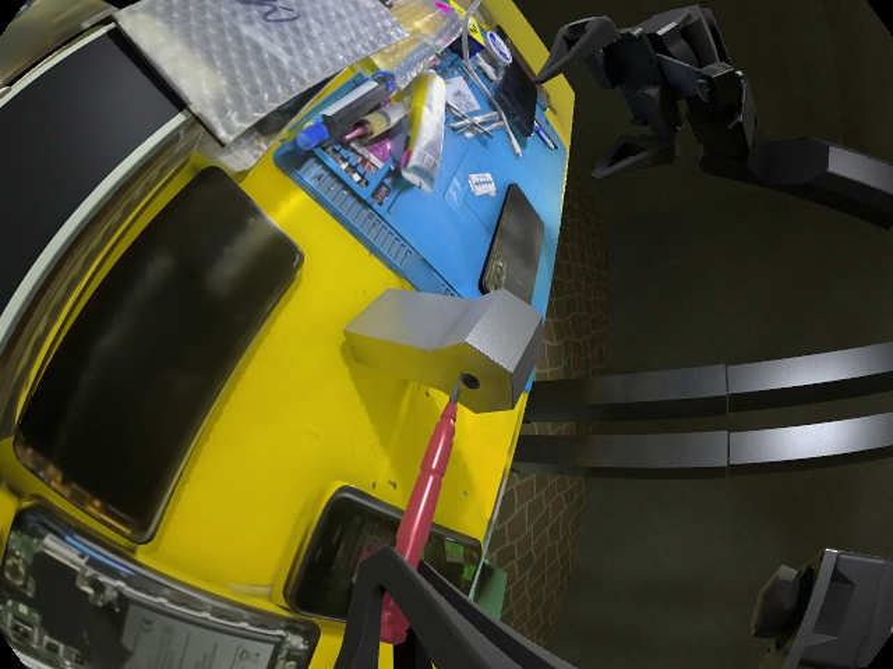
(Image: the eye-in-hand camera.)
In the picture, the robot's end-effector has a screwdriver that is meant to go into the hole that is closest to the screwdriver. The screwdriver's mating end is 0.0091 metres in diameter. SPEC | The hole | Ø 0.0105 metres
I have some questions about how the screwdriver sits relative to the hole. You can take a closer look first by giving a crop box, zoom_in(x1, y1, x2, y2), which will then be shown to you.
zoom_in(380, 300, 520, 440)
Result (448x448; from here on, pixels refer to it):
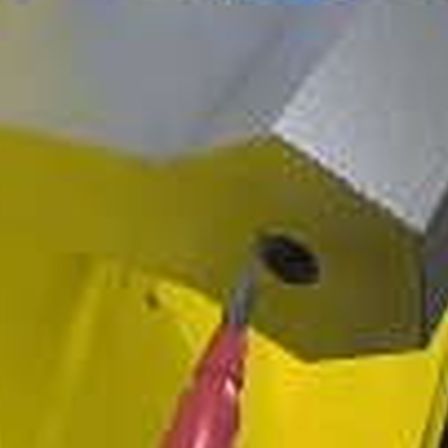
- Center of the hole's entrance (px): (288, 260)
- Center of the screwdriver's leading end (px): (262, 227)
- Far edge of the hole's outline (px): (276, 277)
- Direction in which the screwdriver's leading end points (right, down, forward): [0.25, -0.70, 0.67]
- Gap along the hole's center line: 3 mm
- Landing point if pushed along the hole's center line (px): (270, 215)

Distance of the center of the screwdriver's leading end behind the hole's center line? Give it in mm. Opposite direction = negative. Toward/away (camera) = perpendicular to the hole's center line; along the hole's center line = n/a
-7

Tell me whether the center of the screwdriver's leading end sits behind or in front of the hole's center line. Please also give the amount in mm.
7 mm in front
